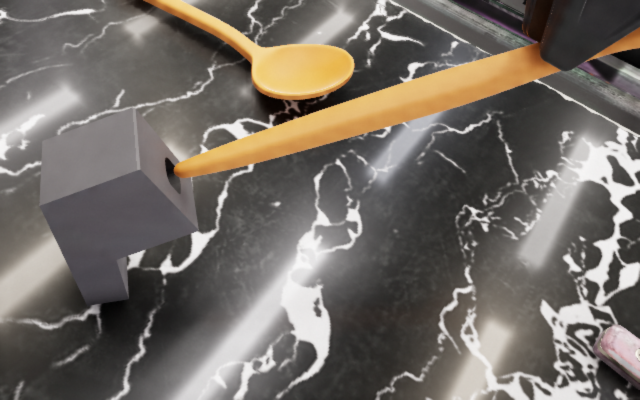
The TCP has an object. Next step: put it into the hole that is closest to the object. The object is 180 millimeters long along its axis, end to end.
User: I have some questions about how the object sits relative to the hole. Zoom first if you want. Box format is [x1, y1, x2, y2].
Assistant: [130, 80, 280, 230]
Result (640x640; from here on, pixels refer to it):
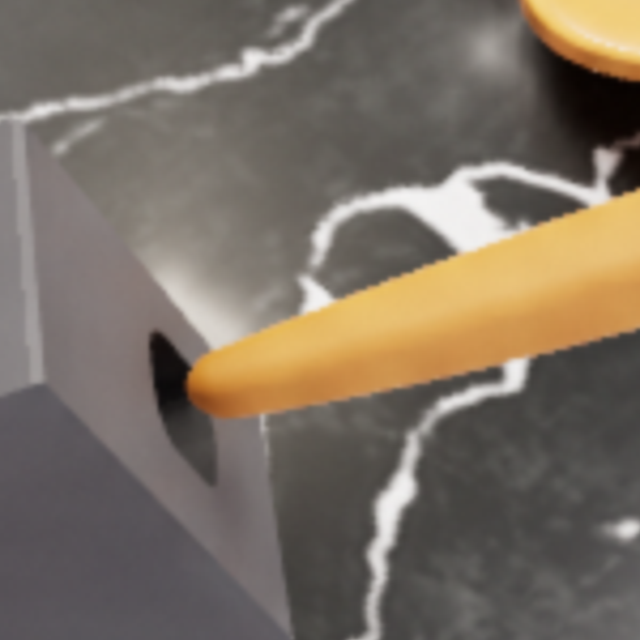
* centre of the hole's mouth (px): (185, 409)
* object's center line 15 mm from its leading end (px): (421, 323)
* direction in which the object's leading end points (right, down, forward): [-0.96, 0.29, 0.02]
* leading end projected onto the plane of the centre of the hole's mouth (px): (174, 400)
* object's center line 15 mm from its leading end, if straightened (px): (415, 313)
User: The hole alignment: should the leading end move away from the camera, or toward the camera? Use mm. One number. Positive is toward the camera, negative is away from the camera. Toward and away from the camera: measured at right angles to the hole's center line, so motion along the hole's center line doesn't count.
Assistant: -1
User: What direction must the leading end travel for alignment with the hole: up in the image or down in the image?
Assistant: down
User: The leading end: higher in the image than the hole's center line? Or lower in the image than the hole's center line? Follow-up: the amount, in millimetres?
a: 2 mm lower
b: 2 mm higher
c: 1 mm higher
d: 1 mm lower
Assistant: c
